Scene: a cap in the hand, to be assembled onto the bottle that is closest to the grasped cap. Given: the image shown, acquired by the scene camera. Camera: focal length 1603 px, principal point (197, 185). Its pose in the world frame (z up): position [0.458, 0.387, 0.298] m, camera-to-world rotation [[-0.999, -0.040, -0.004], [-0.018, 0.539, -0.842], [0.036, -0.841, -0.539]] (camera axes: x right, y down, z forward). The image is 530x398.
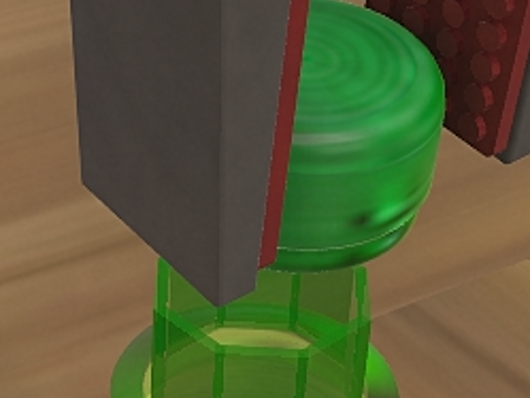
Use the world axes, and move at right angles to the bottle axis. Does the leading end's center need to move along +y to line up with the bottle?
Yes
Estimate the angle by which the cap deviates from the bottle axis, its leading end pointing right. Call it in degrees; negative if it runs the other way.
-1
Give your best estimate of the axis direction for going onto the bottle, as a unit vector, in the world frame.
[0.00, 0.00, -1.00]
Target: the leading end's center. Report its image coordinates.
(290, 190)
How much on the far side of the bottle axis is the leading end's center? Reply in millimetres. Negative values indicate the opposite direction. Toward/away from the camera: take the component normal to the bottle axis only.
8.5
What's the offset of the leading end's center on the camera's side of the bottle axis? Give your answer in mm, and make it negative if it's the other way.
-8.5
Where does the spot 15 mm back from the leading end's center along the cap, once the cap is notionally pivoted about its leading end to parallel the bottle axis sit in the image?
(299, 68)
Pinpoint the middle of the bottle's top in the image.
(262, 288)
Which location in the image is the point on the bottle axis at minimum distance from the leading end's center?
(266, 232)
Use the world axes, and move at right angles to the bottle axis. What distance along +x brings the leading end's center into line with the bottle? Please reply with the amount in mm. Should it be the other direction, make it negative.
2.7
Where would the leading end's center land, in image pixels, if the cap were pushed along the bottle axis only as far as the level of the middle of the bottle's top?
(285, 244)
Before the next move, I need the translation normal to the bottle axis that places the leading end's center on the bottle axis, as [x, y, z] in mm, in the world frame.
[2.7, 8.3, 0.0]
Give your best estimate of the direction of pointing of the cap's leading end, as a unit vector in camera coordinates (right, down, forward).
[-0.05, 0.78, 0.62]
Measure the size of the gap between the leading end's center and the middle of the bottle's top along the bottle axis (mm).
7.3 mm
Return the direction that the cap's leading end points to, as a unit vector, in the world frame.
[0.02, -0.10, -1.00]
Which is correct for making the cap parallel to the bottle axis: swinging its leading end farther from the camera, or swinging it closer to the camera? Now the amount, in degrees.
Closer, 5°
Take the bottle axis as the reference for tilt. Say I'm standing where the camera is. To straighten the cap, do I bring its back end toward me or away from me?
Away
